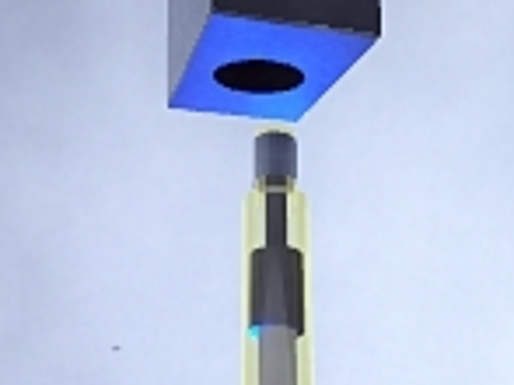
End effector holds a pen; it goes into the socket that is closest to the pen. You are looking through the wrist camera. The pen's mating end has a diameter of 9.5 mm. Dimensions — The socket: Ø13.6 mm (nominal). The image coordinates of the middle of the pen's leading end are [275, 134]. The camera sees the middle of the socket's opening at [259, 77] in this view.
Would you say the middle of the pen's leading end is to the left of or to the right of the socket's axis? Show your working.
Leading end at [275, 134], socket at [259, 77]
Gap along the axis ≈ 8.4 mm
Pushed straight in, it lands at [274, 80]
Its miss has a component of 15.6 px to the right
Scale that way ≈ 6.75 px/mm
Offset = 15.6 / 6.75 = 2.3 mm
Final answer: right
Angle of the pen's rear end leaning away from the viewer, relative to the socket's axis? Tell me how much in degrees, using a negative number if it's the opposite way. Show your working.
If it were straight, the pen would be seen about 73° from end-on
It's seen about 58° from end-on
Its rear end leans 73 - 58 = 15° toward the viewer, so its leading end points away from the viewer
Final answer: -15
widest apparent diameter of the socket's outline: 93 px
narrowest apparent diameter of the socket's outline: 34 px
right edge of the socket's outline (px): [305, 78]
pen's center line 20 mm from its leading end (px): [276, 257]
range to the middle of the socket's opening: 12.6 cm
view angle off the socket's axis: 69°
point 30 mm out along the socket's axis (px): [259, 278]
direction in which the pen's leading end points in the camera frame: [-0.05, -0.93, 0.36]
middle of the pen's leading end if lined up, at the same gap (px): [259, 132]
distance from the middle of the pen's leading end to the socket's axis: 2.5 mm
